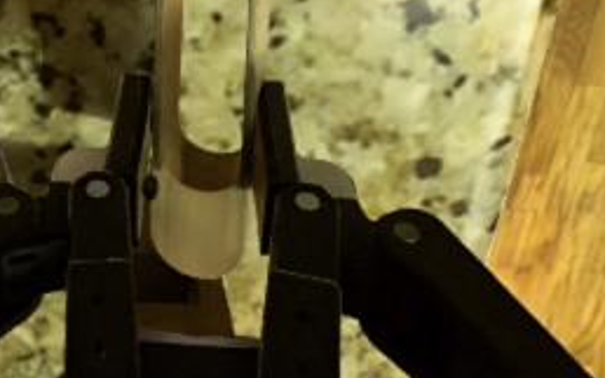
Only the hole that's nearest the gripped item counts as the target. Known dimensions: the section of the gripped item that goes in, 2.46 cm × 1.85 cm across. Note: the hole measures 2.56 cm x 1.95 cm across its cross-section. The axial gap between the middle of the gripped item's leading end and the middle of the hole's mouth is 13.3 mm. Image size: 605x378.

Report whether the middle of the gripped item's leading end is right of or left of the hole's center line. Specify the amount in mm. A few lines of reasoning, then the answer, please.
Leading end at (202, 255), hole at (151, 277)
Gap along the axis ≈ 13.3 mm
Pushed straight in, it lands at (197, 295)
Its miss has a component of 48.0 px right
Scale that way ≈ 3.66 px/mm
Offset = 48.0 / 3.66 = 13.1 mm
Answer: Right, 13.1 mm
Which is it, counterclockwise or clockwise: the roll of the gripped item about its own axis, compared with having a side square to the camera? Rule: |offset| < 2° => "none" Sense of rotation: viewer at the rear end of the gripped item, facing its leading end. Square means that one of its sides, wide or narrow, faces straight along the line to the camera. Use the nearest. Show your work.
Across its leading end, its midline runs from (181, 250) to (224, 260)
Square to the camera, that would run from (180, 253) to (225, 257)
So it's rolled about 11° clockwise
Answer: Clockwise
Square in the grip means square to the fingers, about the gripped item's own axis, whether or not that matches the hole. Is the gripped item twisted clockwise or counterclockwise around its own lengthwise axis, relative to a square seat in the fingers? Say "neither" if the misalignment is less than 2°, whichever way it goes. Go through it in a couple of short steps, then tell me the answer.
Across its leading end, its midline runs from (181, 250) to (224, 260)
Square in the fingers, that would run from (180, 253) to (225, 257)
So it's rolled about 12° clockwise
Answer: Clockwise
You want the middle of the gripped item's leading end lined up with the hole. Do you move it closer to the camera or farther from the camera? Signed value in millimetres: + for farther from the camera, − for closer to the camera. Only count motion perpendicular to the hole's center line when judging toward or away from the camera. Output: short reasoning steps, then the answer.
Leading end at (202, 255), hole at (151, 277)
Gap along the axis ≈ 13.3 mm
Pushed straight in, it lands at (197, 295)
Its miss has a component of 10.1 px closer to the camera
Scale that way ≈ 2.57 px/mm
Offset = 10.1 / 2.57 = 3.9 mm
Answer: 3.9
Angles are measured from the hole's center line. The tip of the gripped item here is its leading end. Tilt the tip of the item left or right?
Left
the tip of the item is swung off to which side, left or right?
right
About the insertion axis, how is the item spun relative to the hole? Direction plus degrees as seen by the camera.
CW 20°
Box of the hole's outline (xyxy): [105, 252, 201, 304]
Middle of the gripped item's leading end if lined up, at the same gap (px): (155, 238)
